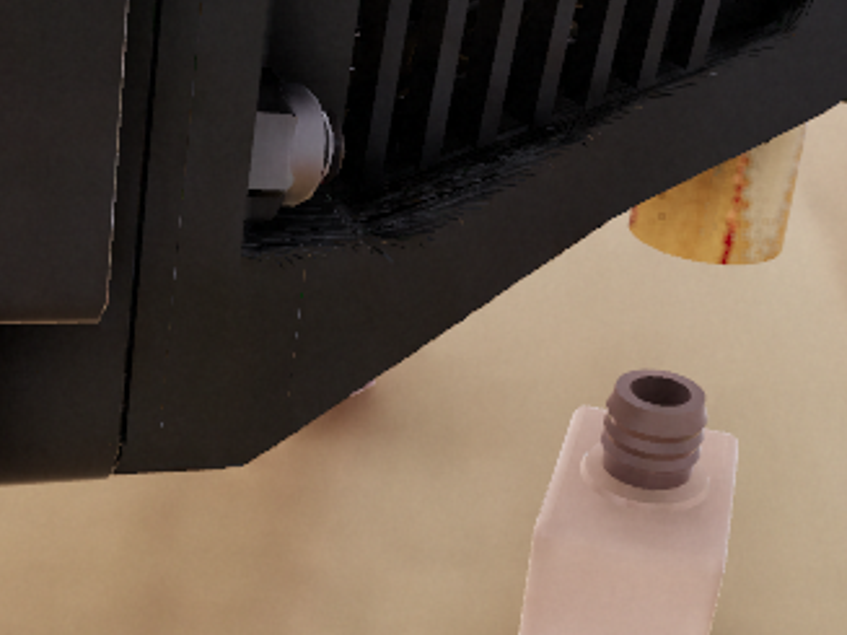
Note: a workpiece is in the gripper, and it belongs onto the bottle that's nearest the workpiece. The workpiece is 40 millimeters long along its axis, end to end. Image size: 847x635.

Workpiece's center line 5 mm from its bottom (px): (714, 188)
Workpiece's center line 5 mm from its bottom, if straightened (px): (714, 188)
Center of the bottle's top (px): (660, 390)
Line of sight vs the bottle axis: 62 deg
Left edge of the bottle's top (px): (614, 382)
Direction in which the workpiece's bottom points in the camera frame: [-0.10, 0.86, 0.49]
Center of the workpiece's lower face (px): (705, 234)
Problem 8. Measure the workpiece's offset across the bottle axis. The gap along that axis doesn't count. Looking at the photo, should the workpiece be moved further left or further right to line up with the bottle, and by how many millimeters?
Further left, 1.5 mm
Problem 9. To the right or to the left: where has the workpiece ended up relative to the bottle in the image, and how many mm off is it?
To the right, 1.5 mm
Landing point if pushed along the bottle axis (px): (675, 387)
